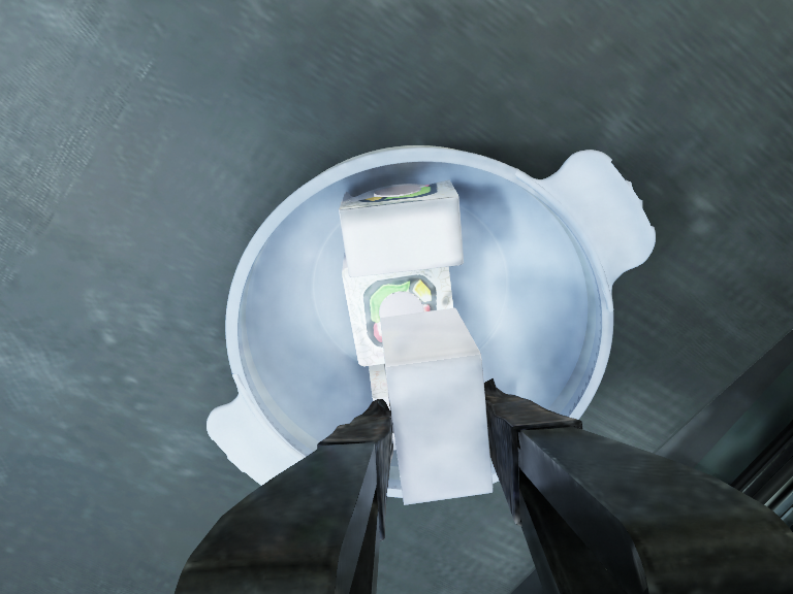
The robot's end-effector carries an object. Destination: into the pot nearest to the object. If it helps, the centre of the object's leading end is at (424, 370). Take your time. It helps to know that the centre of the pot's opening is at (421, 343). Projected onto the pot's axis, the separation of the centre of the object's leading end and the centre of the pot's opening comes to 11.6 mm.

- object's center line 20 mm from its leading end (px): (431, 399)
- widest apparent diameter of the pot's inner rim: 364 px
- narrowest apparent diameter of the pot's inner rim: 324 px
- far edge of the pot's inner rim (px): (448, 488)
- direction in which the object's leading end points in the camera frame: [-0.06, -0.26, 0.96]
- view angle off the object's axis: 23 degrees
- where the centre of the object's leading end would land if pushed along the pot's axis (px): (420, 352)
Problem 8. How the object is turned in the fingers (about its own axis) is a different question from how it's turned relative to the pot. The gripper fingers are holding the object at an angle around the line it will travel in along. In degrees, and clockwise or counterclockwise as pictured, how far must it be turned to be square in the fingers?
3 degrees, clockwise
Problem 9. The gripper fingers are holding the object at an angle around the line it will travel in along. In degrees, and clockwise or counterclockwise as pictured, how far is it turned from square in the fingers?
3 degrees, counterclockwise
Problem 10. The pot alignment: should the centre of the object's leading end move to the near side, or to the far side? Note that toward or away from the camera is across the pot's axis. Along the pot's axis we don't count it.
near side
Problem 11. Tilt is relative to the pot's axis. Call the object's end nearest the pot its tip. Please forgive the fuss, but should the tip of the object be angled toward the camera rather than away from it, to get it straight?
Yes
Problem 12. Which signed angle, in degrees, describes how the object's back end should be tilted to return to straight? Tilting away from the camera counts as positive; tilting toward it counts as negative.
+5°
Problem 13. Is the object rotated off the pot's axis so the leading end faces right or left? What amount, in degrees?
2 degrees left
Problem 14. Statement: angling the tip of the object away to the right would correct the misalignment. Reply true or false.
true
